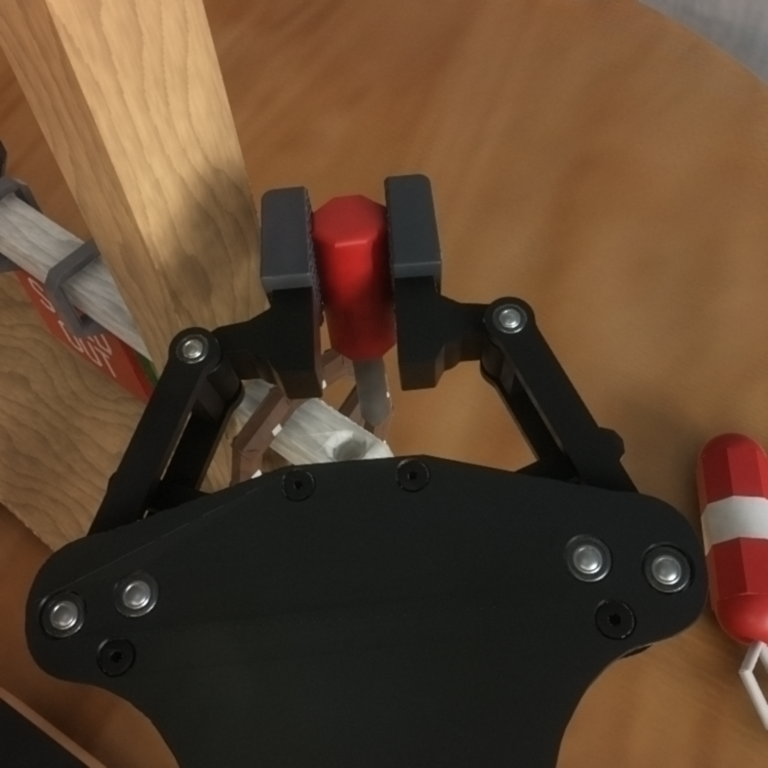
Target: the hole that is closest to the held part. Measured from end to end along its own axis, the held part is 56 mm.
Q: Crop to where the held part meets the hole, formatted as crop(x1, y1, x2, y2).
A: crop(250, 310, 500, 560)
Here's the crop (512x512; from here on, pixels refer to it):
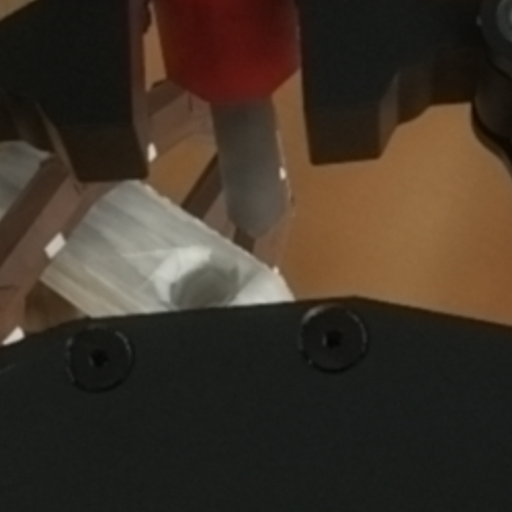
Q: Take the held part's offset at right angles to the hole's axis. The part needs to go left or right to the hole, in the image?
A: Left
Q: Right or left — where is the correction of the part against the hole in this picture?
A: Left
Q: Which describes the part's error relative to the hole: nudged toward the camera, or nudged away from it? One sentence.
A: It's nudged toward the camera.
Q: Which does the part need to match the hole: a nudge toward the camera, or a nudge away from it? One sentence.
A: It needs a nudge away from the camera.
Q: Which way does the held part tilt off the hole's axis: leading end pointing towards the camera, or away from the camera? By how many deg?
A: towards, 4 deg
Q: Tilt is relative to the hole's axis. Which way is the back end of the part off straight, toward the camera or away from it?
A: Away from the camera, by 4°.
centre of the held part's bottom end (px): (258, 229)
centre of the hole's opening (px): (197, 281)
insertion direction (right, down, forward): [0.07, 0.58, 0.81]
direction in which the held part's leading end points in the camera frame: [0.08, 0.64, 0.76]
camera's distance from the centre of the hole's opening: 20.0 cm
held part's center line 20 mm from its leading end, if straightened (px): (242, 115)
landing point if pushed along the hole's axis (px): (269, 303)
